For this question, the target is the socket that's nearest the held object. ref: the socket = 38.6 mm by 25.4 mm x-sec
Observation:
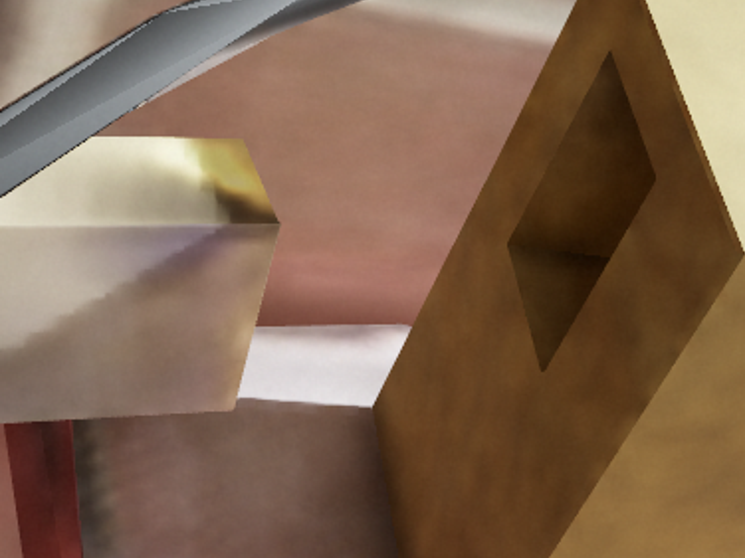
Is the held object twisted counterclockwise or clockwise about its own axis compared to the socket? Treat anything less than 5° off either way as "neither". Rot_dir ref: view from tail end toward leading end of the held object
counterclockwise
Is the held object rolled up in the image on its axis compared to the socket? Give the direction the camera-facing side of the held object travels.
yes
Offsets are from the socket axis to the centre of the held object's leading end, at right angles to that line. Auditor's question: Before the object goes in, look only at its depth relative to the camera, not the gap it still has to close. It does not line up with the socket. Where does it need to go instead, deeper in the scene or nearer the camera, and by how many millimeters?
Nearer the camera, 27.9 mm
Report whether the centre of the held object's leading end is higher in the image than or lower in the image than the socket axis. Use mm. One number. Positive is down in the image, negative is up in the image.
14.4
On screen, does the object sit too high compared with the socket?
No
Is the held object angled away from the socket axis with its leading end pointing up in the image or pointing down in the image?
up
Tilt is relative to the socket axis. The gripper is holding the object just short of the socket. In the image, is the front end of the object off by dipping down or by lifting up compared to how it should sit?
up
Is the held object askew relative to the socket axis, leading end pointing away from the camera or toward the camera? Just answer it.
away
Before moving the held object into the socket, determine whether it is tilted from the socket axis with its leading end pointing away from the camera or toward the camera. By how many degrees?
3° away
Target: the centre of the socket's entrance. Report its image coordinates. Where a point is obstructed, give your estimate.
[575, 214]
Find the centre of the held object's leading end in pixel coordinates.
[240, 276]
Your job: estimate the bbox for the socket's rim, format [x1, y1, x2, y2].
[506, 48, 656, 376]
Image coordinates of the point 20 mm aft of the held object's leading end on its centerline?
[95, 278]
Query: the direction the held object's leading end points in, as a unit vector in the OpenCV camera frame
[0.87, 0.02, 0.50]
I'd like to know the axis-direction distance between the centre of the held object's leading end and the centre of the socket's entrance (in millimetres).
37.4
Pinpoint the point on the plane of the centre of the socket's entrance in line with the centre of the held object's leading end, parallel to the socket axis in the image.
[484, 304]
